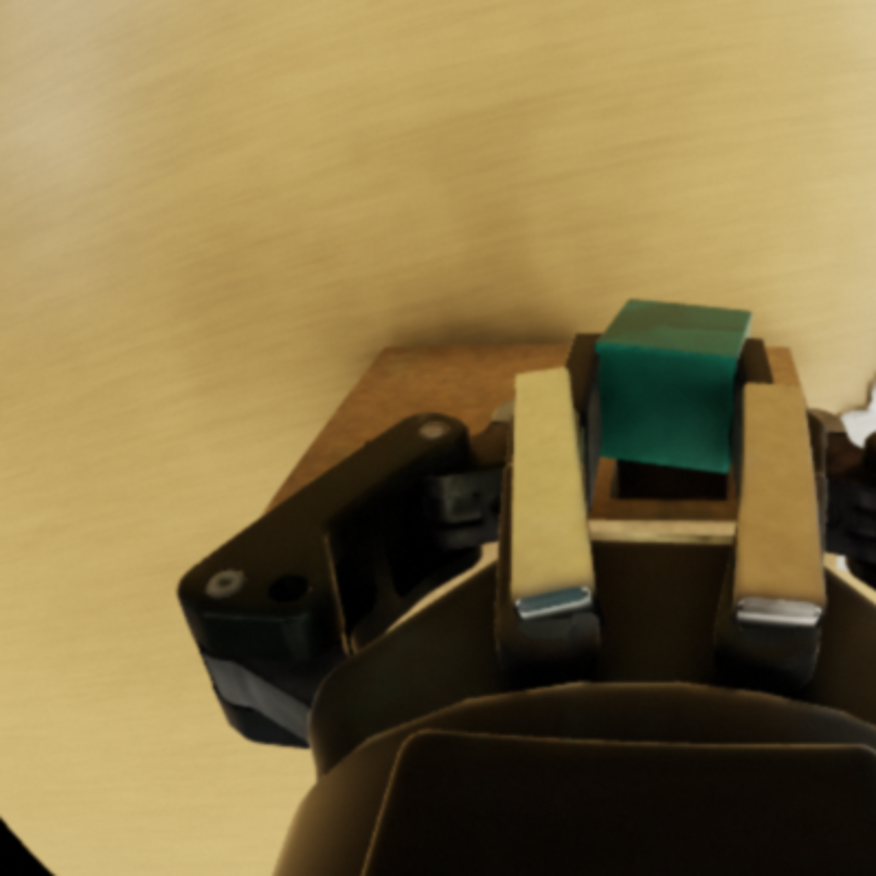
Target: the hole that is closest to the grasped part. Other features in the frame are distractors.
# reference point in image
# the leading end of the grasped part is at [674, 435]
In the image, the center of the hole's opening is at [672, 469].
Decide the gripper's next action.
Twist the grasped part 12 degrees counterclockwise, as seen from its tail end. Move the grasped part 12.6 mm away from the camera. Then slide it straight in.

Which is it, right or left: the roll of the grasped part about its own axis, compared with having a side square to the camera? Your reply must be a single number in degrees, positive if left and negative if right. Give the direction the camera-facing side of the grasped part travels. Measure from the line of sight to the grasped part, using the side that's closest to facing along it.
+11

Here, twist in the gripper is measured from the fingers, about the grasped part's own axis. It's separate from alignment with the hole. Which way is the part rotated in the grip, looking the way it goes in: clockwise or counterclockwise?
clockwise

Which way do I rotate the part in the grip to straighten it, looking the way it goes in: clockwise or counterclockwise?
counterclockwise

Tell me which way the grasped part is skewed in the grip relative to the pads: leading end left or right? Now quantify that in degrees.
0 degrees

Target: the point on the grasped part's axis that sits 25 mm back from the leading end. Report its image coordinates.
[677, 335]

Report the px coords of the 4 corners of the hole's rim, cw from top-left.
[616, 441], [729, 443], [735, 500], [609, 499]

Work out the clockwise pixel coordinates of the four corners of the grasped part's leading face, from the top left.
[627, 402], [745, 416], [727, 475], [596, 457]

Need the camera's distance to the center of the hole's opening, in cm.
21.5 cm

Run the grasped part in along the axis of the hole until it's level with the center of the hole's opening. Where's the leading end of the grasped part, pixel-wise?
[673, 496]
